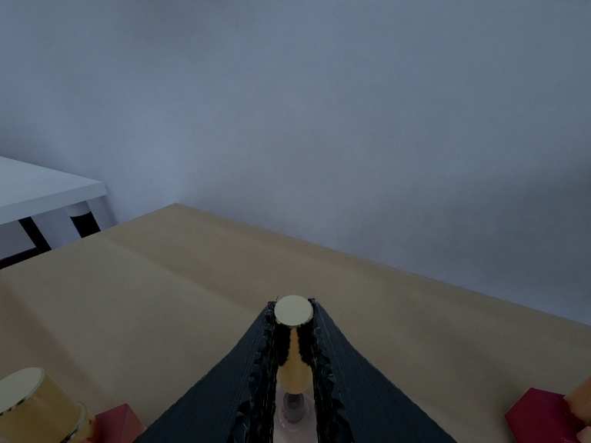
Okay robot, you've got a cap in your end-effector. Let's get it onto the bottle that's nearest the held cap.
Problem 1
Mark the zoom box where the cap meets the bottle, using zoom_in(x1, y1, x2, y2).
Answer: zoom_in(250, 323, 370, 443)
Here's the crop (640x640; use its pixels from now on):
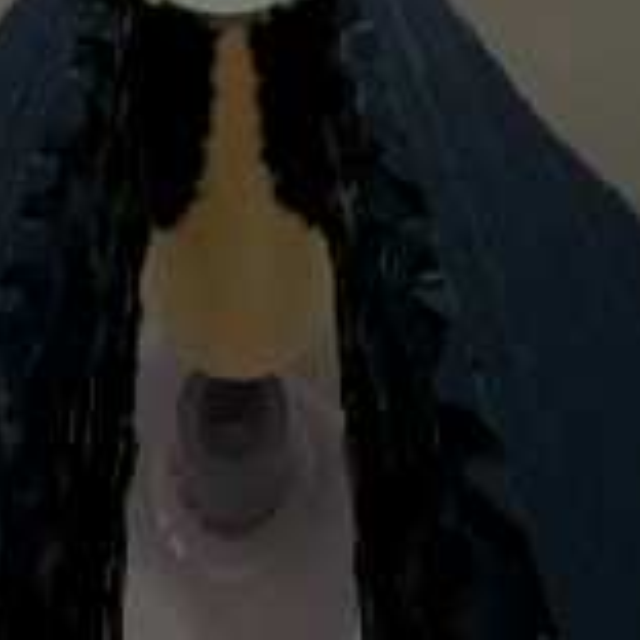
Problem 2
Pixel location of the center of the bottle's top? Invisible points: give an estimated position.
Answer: (232, 414)
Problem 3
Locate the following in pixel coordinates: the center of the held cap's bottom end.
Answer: (241, 265)
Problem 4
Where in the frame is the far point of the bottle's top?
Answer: (231, 347)
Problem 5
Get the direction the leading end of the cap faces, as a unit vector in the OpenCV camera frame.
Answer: [0.02, 0.89, 0.46]
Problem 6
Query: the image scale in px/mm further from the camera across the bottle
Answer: 13.8
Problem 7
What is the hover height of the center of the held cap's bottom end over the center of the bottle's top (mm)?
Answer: 18.2
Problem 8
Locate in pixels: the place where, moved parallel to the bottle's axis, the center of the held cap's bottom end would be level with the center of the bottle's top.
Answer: (242, 378)
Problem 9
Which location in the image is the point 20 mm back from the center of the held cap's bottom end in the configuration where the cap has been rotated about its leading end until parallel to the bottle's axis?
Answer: (239, 113)
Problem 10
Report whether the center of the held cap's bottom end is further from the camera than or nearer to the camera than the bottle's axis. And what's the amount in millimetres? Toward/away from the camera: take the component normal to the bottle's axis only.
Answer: 2.7 mm further
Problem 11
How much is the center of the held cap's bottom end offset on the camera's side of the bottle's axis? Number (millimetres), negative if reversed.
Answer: -2.7
